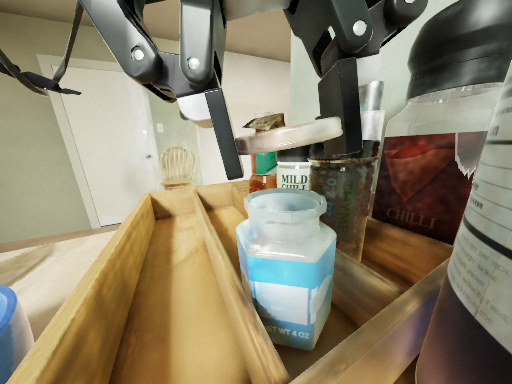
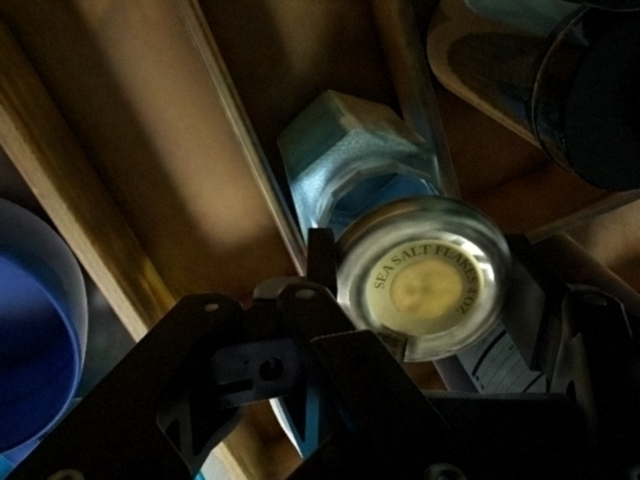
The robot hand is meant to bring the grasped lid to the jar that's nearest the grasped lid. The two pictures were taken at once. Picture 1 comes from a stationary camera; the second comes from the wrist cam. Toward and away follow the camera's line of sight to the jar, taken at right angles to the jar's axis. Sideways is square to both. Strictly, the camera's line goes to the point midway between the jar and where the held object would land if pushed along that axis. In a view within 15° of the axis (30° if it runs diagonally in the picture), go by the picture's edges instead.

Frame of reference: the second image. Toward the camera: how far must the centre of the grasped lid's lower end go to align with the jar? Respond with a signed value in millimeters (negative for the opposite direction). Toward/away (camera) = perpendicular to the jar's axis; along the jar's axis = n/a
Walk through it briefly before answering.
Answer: The second image: leading end at [417, 277], jar at [387, 232]
The first image: leading end at [284, 144], jar at [283, 197]
Let g be the gap along the axis, d the offset away from the second image's camera, and s the offset to the right in the second image
s ≈ 0.3 mm
In the second image it looks 14.7 mm out along the axis: 0.53 g + 0.85 d = 14.7
In the first image it looks 26.1 mm out along the axis: 0.95 g - 0.21 d + 0.22 s = 26.1
Solving: g = 27.4 mm, d = 0.2 mm
Final answer: 0.2

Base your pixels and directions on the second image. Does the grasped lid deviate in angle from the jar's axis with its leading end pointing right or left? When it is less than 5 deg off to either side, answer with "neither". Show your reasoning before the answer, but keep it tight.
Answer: Leading end at [417, 277]
10 mm back along its center line: [423, 299]
If it were straight, that would be at [429, 297]
The difference has a component of 6.0 px left
At about 3.91 px/mm, that's 6.0 / 3.91 = 1.5 mm
Its tail end leans asin(1.5 / 10) = 9° that way, so its leading end points right
Final answer: Right
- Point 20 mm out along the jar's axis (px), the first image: [283, 159]
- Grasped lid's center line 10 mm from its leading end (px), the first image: [281, 122]
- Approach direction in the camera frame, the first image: [0.04, 0.96, 0.27]
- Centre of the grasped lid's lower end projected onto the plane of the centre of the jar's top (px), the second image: [388, 232]
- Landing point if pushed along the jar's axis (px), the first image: [284, 197]

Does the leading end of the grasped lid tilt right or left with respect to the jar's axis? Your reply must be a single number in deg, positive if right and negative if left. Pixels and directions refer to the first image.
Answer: 8

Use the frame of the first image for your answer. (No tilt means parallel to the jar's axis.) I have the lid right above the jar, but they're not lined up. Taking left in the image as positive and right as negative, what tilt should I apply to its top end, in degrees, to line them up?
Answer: -8°
